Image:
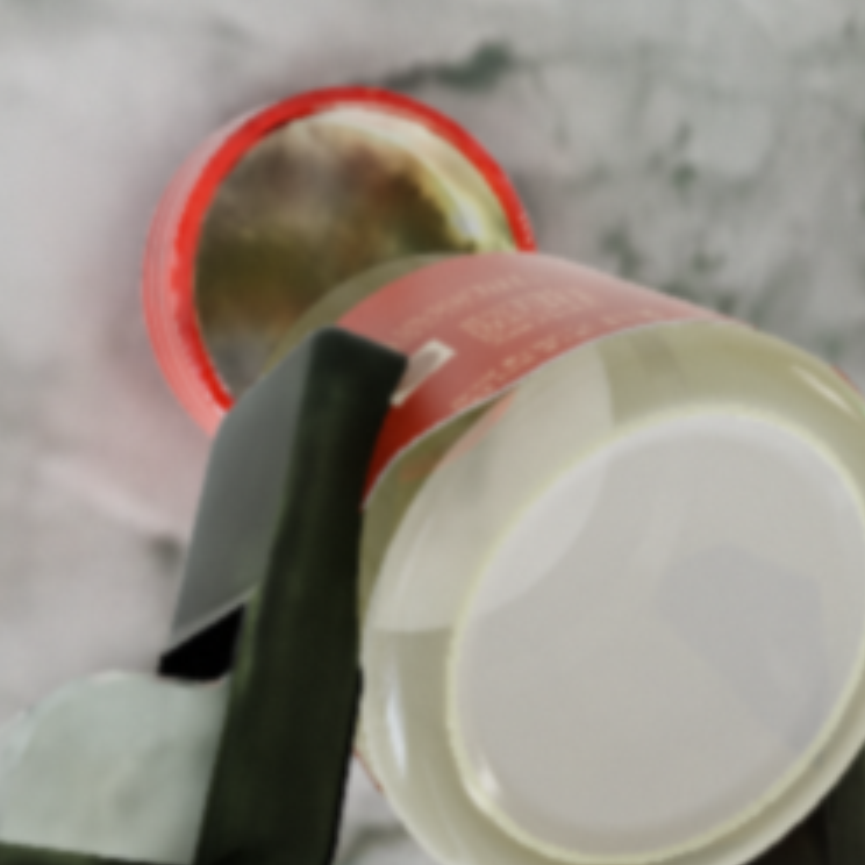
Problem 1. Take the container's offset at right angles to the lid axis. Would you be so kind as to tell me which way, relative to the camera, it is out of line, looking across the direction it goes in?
Away from the camera

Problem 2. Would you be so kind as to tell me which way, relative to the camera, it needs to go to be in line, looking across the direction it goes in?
Toward the camera

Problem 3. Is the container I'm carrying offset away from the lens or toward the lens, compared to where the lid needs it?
It's offset away from the lens.

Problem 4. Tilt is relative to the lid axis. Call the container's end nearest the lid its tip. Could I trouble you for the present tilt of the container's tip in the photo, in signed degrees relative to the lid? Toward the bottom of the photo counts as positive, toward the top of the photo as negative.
-12.5°

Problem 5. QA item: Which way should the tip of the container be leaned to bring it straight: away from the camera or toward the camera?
The tip should be leaned 6.0° toward the camera.

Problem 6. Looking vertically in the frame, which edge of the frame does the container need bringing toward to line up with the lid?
The top edge

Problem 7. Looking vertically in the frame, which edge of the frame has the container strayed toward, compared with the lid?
The bottom edge
